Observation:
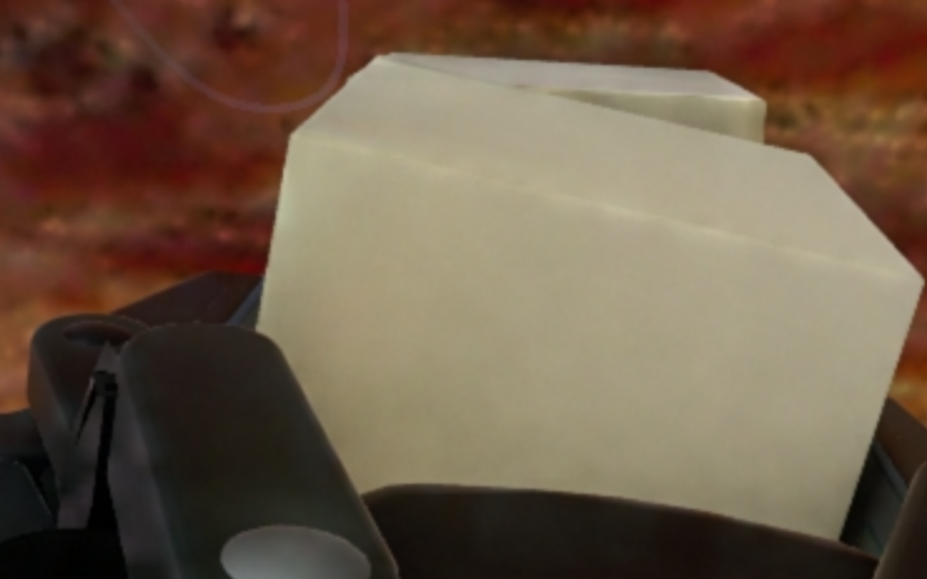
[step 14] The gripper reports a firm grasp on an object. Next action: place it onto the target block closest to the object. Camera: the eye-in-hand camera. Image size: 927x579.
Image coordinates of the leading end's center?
(546, 310)
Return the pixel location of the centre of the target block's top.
(545, 295)
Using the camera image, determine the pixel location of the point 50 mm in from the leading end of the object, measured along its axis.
(543, 458)
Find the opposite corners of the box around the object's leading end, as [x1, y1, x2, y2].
[298, 52, 813, 540]
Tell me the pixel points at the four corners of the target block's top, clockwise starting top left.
(344, 72), (770, 98), (731, 501), (334, 480)
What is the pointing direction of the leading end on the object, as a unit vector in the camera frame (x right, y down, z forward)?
[0.00, -0.30, 0.96]
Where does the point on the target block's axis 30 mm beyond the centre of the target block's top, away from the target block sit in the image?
(547, 350)
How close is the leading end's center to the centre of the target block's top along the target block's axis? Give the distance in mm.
Hard to tell from nearly end-on: roughly 0 to 11 mm. A look from the side would settle it.
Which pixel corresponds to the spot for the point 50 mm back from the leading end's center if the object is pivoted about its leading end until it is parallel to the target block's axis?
(550, 426)
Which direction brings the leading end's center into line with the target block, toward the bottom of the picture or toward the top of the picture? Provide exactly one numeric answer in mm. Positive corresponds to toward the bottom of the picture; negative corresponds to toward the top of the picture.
-0.2
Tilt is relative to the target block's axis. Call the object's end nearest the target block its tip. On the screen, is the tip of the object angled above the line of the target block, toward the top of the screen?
Yes
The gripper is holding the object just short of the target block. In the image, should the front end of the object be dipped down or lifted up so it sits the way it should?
down
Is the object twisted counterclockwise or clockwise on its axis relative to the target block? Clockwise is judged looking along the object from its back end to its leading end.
Clockwise
